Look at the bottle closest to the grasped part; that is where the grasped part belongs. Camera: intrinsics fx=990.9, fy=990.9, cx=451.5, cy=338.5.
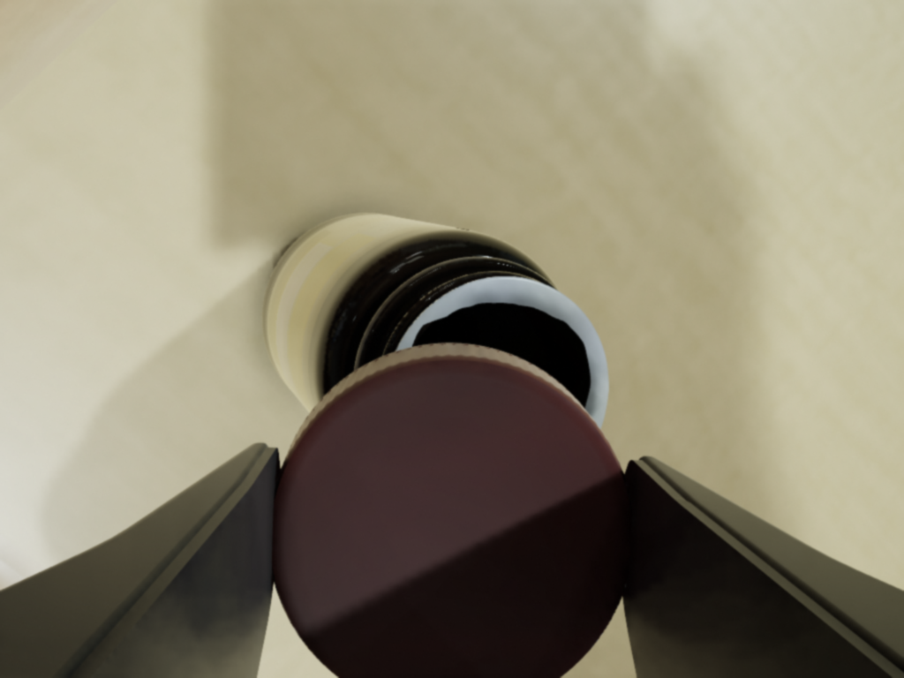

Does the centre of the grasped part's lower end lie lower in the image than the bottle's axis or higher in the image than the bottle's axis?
lower
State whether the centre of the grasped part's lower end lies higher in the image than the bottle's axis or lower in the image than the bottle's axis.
lower
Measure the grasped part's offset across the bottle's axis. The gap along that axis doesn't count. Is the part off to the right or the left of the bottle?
It's off to the left.
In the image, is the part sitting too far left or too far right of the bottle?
Left
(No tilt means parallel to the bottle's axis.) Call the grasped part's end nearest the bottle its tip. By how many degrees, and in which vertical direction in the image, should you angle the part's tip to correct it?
5° up
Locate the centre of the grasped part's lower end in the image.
(448, 512)
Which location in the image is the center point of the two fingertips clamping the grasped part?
(442, 476)
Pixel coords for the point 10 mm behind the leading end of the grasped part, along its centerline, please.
(452, 536)
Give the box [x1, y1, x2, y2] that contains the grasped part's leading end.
[278, 343, 616, 675]
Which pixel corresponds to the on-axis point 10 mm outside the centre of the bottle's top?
(527, 412)
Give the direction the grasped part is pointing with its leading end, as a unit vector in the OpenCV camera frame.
[-0.04, -0.09, 0.99]
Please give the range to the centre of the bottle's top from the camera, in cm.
14.9 cm
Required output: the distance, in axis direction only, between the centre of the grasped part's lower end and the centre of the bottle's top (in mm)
27.3
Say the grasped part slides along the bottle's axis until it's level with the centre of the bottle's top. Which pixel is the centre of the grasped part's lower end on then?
(388, 450)
